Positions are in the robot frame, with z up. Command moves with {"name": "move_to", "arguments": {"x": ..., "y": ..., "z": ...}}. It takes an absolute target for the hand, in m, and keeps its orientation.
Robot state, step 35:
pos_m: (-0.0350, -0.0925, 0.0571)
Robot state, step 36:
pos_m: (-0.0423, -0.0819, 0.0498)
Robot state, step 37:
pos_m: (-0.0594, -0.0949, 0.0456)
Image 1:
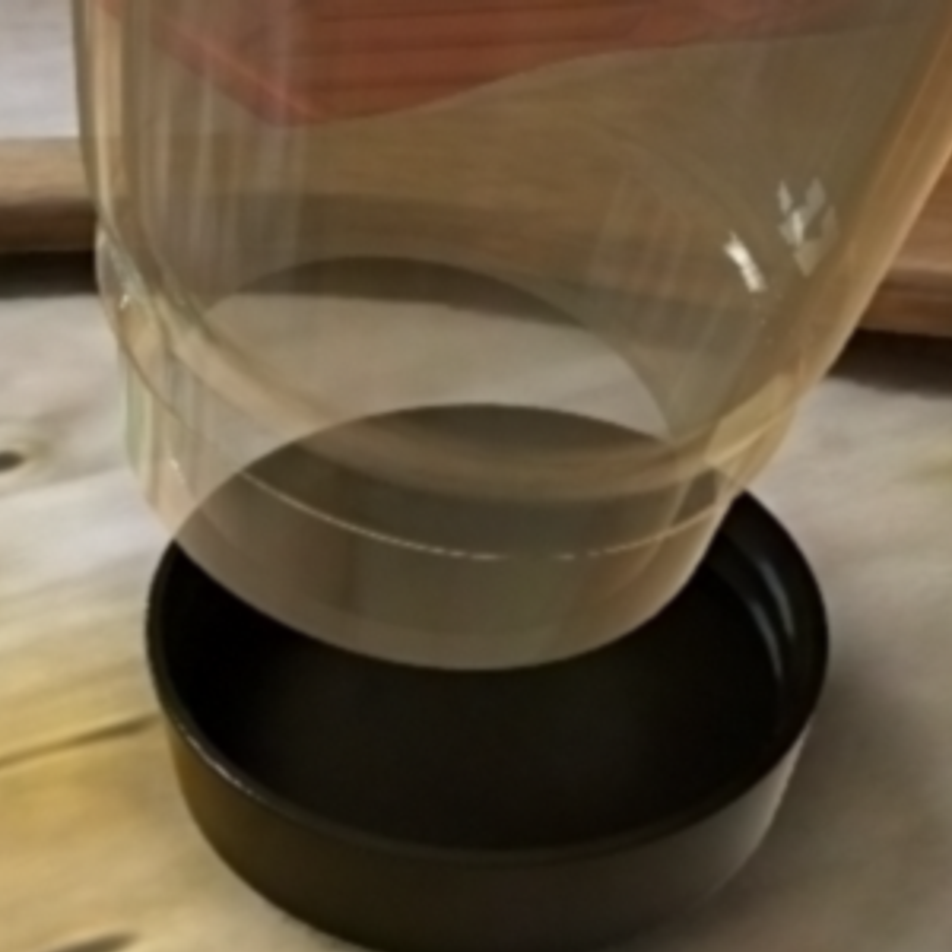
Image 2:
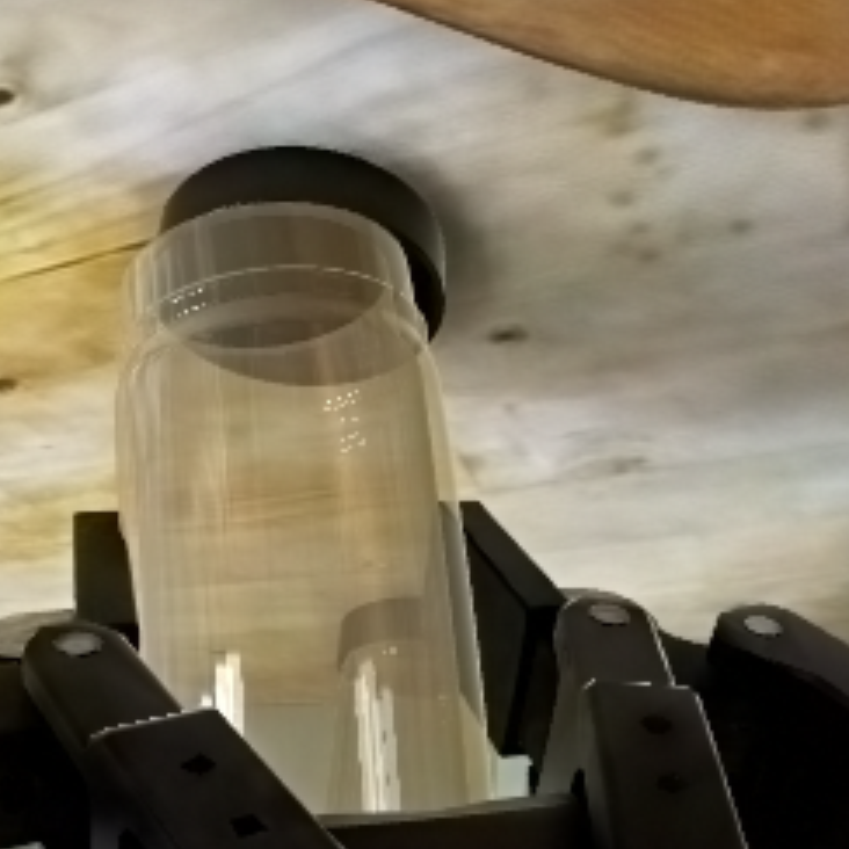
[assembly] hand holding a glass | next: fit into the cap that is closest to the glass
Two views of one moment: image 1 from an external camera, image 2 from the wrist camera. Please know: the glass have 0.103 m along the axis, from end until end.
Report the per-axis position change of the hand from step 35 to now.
(-0.0244, -0.0024, -0.0115)
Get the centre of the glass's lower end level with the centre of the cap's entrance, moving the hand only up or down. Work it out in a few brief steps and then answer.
Now at (-0.0594, -0.0949, 0.0456)
Move by (0.0000, 0.0000, -0.0061)
x: -0.0594 + 0.0000 = -0.0594
y: -0.0949 + 0.0000 = -0.0949
z: 0.0456 - 0.0061 = 0.0395
Answer: {"name": "move_to", "arguments": {"x": -0.0594, "y": -0.0949, "z": 0.0395}}
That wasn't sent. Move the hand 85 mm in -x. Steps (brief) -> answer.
Now at (-0.0594, -0.0949, 0.0456)
Move by (-0.0850, 0.0000, 0.0000)
x: -0.0594 - 0.0850 = -0.1444
y: -0.0949 + 0.0000 = -0.0949
z: 0.0456 + 0.0000 = 0.0456
Answer: {"name": "move_to", "arguments": {"x": -0.1444, "y": -0.0949, "z": 0.0456}}
